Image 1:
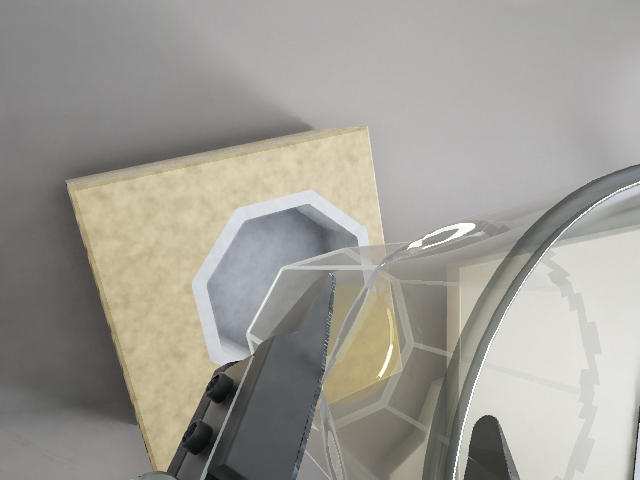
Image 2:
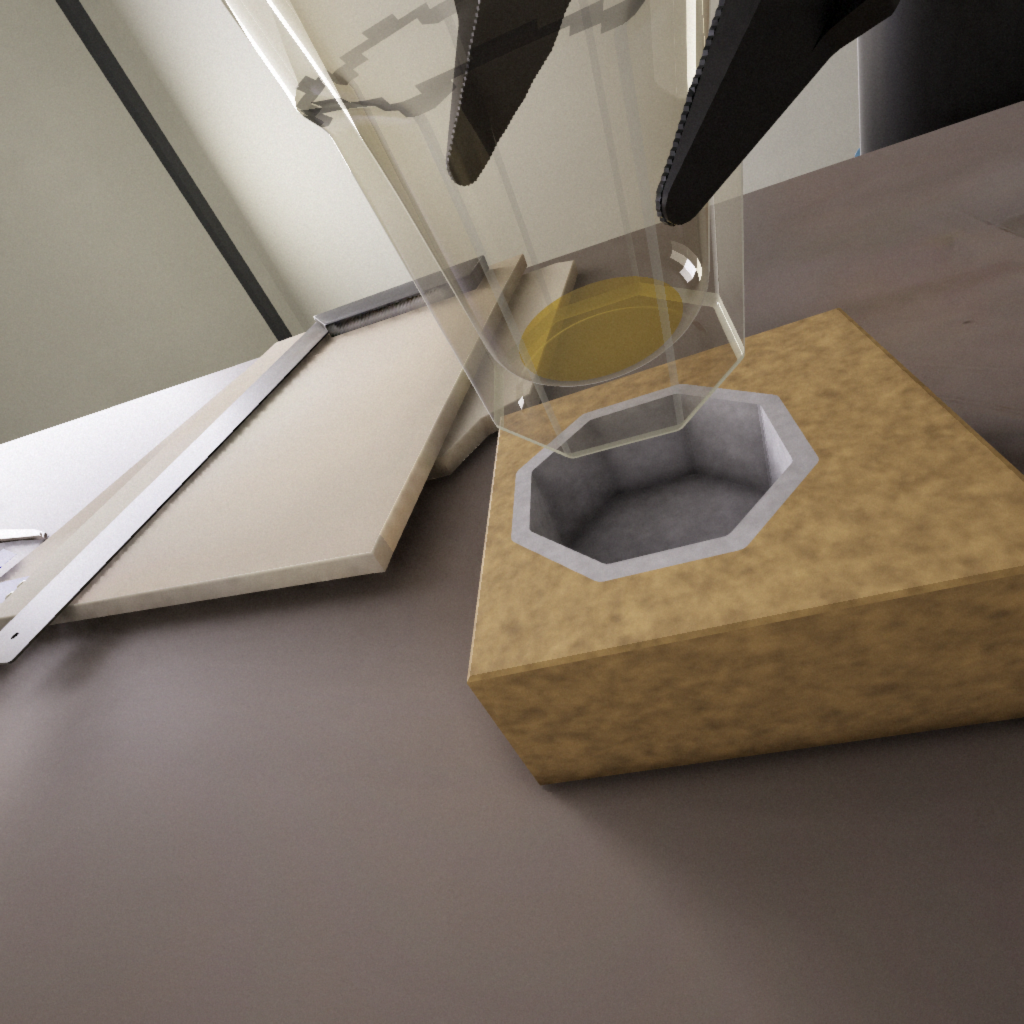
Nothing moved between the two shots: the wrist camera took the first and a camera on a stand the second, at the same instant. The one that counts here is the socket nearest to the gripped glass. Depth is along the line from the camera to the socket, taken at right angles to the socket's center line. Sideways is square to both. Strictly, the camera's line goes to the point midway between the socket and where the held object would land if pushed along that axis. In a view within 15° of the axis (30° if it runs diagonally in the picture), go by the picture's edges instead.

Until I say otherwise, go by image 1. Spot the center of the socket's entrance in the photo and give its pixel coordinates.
(293, 291)
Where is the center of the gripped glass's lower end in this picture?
(333, 338)
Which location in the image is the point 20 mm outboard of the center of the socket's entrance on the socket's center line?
(316, 305)
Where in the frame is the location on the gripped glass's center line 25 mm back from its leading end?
(367, 351)
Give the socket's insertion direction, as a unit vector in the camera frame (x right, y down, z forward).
[-0.46, -0.16, 0.87]
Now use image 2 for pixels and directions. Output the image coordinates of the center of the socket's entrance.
(646, 466)
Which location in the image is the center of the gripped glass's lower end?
(609, 367)
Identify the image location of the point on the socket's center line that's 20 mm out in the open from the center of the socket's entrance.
(626, 400)
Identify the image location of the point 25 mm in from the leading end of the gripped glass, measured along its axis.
(583, 277)
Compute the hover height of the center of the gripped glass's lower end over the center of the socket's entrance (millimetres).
23.7
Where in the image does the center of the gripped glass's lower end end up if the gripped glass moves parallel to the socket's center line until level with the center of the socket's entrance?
(632, 443)
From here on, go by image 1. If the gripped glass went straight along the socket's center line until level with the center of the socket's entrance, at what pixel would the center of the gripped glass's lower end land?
(303, 318)
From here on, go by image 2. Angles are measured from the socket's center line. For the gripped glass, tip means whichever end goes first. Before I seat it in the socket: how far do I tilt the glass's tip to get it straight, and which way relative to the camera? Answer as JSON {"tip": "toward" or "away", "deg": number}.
{"tip": "toward", "deg": 11}
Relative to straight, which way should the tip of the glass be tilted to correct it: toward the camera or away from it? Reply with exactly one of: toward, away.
toward
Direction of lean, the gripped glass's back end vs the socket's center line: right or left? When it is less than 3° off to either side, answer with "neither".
neither
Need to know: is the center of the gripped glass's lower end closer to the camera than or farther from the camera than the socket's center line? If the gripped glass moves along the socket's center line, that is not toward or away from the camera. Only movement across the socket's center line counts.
farther
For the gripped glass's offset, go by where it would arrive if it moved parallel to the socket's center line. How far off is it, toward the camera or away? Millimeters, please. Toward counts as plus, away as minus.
-12.4 mm
